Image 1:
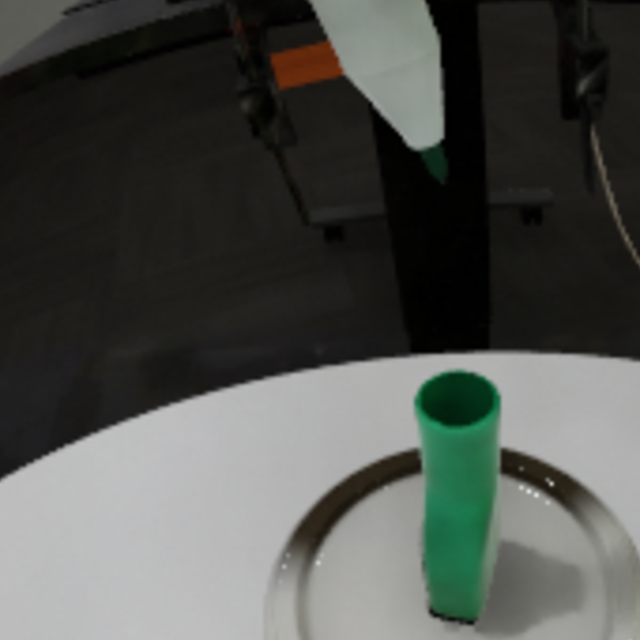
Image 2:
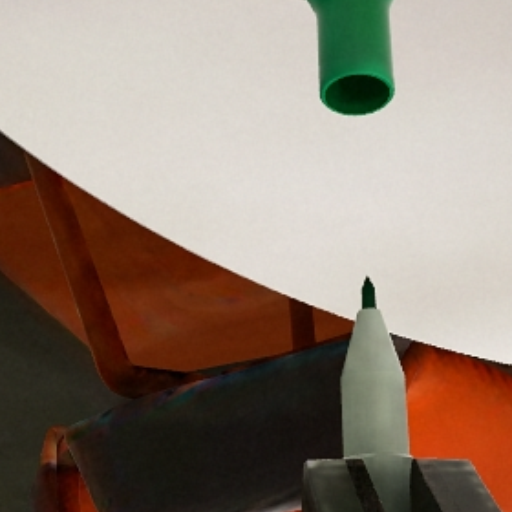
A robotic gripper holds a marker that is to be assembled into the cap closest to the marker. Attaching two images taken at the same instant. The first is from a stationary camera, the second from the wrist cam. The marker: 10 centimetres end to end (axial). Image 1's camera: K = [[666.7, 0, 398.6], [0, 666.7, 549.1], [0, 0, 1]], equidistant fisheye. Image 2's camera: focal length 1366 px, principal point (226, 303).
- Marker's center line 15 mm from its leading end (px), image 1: (387, 45)
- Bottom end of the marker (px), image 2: (367, 274)
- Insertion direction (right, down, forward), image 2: [0.00, -0.88, 0.48]
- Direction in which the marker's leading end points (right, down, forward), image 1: [0.35, 0.49, 0.80]
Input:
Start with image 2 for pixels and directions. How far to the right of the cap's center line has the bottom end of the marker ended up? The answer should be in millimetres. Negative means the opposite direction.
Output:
0.1
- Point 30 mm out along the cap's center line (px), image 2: (366, 276)
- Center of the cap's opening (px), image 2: (357, 94)
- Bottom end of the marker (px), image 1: (444, 186)
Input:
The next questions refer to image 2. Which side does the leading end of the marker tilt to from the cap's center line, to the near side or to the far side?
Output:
Near side
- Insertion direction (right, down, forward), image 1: [0.10, 0.51, 0.85]
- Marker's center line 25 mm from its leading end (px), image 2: (376, 461)
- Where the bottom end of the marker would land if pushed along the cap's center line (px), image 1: (458, 398)
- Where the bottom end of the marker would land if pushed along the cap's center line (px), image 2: (357, 94)
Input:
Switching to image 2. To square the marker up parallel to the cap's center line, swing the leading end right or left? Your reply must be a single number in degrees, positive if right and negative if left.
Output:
0
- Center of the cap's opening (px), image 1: (457, 398)
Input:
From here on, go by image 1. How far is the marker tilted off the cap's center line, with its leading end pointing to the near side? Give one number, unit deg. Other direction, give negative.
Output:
0
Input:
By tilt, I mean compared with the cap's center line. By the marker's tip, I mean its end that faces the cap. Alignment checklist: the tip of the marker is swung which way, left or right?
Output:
right
